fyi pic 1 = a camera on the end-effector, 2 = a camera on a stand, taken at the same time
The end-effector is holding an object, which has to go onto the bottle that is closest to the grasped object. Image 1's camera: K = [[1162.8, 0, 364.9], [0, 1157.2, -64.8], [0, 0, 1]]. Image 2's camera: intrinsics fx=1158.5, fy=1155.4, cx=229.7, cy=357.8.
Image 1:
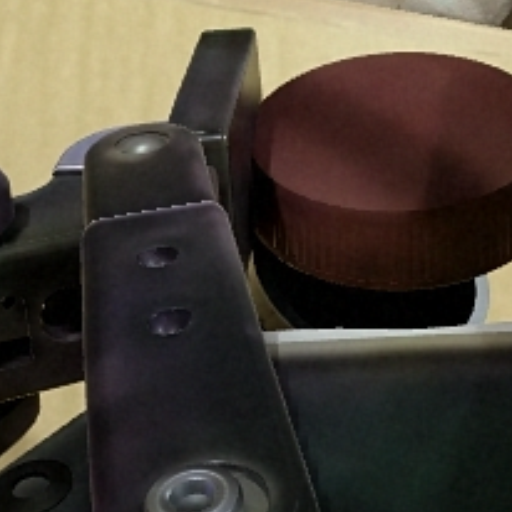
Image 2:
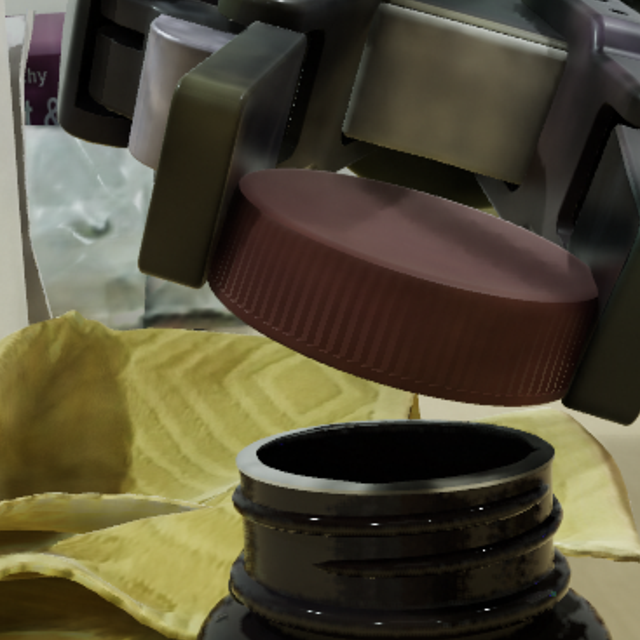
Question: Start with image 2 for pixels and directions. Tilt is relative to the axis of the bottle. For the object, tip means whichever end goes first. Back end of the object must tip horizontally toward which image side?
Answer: Left
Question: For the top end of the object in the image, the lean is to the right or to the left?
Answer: right
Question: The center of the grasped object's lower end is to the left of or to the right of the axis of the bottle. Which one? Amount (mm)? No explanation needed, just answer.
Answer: 0.3 mm right
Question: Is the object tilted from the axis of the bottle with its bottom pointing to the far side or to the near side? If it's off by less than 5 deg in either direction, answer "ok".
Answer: Far side
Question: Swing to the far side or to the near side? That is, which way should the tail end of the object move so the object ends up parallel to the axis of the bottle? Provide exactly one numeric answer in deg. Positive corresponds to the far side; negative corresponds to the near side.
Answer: 12
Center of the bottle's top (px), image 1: (373, 261)
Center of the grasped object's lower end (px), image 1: (402, 190)
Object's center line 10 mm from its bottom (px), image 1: (398, 125)
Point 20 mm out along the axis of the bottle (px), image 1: (416, 161)
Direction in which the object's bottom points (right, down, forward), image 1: [0.05, 0.93, 0.37]
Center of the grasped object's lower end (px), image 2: (390, 319)
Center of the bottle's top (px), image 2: (392, 448)
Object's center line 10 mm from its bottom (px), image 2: (417, 234)
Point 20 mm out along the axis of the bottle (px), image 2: (385, 269)
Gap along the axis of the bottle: 14.5 mm
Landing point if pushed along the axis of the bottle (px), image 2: (395, 448)
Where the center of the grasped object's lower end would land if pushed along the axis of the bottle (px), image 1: (371, 261)
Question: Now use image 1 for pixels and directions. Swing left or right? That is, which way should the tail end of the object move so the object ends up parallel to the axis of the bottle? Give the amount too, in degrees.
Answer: 22 deg right
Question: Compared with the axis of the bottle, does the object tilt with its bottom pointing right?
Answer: Yes
